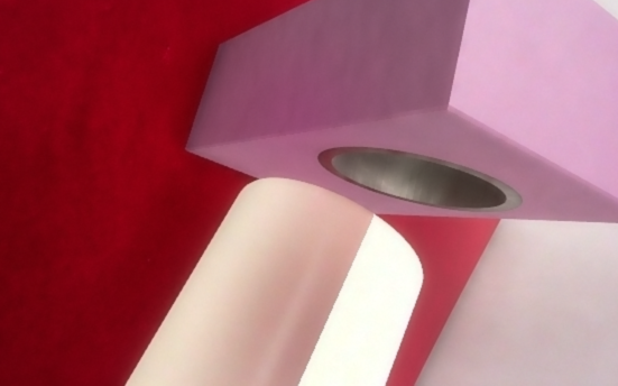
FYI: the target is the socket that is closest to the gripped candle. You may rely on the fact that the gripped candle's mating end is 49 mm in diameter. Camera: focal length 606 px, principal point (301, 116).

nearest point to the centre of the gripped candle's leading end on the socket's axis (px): (398, 265)
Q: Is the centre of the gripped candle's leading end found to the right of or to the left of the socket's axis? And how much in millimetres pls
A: 19 mm left
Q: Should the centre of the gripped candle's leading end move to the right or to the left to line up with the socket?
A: right
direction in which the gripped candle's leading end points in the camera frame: [0.43, -0.74, 0.51]
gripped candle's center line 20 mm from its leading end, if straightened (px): (309, 320)
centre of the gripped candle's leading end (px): (329, 236)
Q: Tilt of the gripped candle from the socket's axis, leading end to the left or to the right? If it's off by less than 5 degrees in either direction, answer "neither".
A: right
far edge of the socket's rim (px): (408, 198)
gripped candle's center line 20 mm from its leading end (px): (293, 310)
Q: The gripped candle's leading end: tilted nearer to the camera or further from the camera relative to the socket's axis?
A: further
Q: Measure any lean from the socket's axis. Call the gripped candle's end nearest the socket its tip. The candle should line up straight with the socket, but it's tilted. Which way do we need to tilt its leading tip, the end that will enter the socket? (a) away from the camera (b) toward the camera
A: b
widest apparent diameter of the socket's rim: 179 px
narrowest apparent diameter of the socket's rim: 41 px
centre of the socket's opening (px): (416, 182)
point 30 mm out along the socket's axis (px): (394, 284)
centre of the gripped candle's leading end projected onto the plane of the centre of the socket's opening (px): (353, 141)
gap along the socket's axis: 25 mm
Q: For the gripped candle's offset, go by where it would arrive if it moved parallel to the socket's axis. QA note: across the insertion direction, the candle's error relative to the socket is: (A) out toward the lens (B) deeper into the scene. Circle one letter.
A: A
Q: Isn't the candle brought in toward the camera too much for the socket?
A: Yes
